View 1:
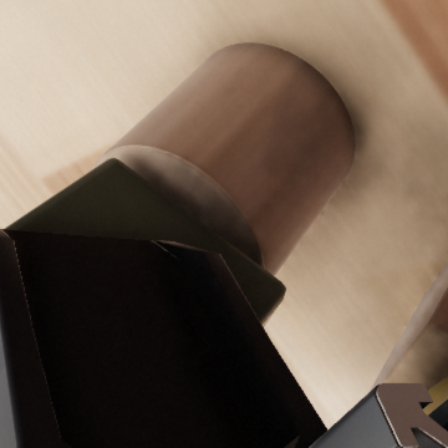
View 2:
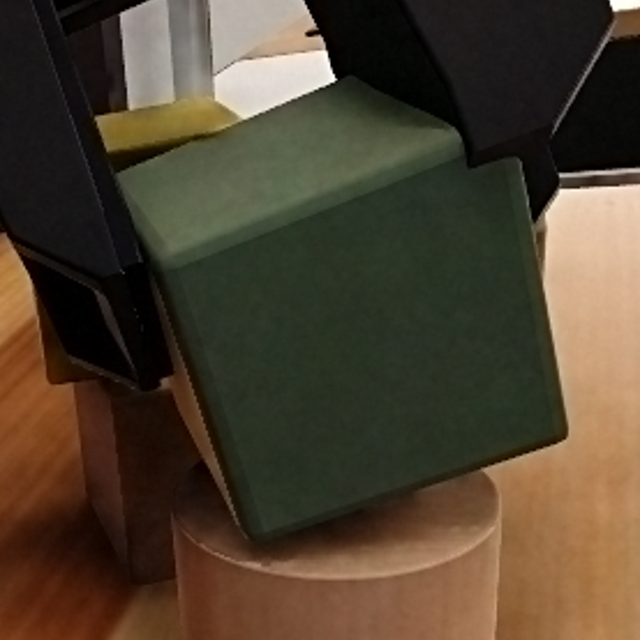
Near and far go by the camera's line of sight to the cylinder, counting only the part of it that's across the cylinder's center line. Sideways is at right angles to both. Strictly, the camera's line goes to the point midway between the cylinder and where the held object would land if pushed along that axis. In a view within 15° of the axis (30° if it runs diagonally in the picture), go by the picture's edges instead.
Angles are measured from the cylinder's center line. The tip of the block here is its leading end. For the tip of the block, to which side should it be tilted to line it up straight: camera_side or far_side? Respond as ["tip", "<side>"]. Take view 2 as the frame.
["tip", "camera_side"]

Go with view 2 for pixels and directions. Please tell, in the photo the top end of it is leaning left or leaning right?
left

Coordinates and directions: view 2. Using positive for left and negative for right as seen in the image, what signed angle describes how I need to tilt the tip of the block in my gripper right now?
12°

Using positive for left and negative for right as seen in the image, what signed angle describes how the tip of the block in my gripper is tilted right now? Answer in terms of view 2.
-12°

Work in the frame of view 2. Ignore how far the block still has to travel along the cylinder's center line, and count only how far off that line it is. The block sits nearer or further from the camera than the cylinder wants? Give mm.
Further, 4 mm.

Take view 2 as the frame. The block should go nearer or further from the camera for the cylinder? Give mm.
Nearer, 4 mm.

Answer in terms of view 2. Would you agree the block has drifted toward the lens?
No

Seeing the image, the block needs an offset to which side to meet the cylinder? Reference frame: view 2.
The left

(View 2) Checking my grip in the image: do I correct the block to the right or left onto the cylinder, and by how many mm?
Left, 2 mm
